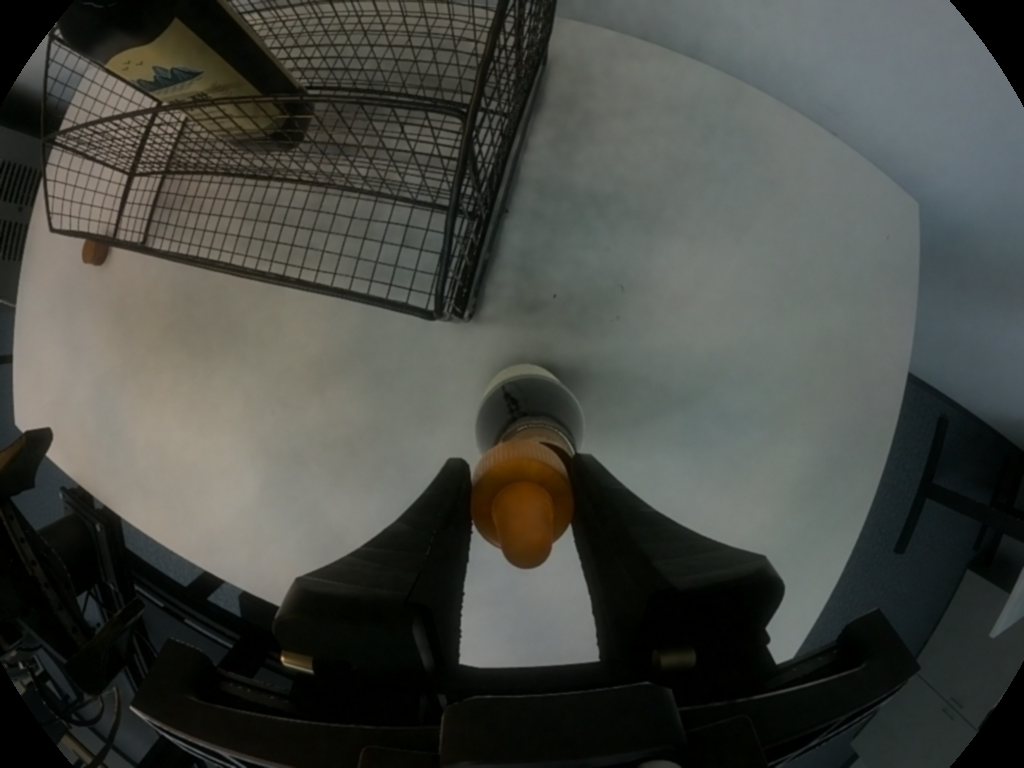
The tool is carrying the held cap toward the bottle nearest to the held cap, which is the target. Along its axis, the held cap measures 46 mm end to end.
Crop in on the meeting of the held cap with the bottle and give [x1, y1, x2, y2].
[420, 430, 600, 610]
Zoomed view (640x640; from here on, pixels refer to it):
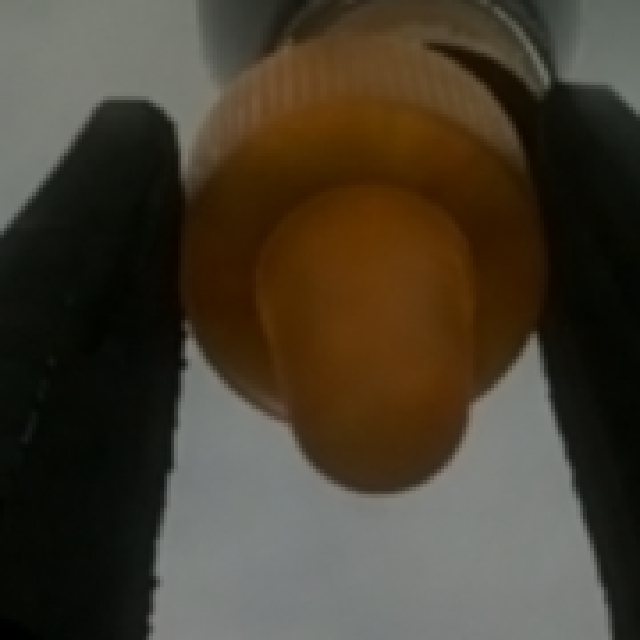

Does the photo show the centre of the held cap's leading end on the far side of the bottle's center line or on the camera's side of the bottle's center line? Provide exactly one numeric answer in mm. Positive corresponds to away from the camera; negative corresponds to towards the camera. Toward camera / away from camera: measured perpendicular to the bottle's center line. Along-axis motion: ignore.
0.2

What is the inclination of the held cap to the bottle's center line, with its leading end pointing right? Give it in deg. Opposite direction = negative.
-1

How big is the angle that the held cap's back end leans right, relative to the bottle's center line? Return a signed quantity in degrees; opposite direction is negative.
1

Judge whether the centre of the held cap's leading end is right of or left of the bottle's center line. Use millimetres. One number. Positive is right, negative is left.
-6.8

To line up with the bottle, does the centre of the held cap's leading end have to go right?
yes

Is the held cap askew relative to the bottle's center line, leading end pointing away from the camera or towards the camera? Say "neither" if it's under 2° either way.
neither

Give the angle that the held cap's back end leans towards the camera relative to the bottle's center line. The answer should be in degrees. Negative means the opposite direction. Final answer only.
1

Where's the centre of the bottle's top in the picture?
(426, 171)

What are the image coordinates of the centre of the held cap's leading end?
(355, 197)

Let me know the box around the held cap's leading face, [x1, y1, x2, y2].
[183, 32, 524, 350]

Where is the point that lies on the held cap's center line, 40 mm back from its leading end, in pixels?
(378, 402)

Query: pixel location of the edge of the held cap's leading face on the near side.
(331, 33)

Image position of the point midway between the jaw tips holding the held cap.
(359, 183)

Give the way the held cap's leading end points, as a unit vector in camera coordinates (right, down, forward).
[-0.02, -0.10, 1.00]

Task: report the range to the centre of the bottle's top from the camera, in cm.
13.6 cm

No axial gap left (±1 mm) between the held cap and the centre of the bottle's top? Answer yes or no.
no

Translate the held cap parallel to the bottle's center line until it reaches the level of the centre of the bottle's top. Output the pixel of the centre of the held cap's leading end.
(354, 182)
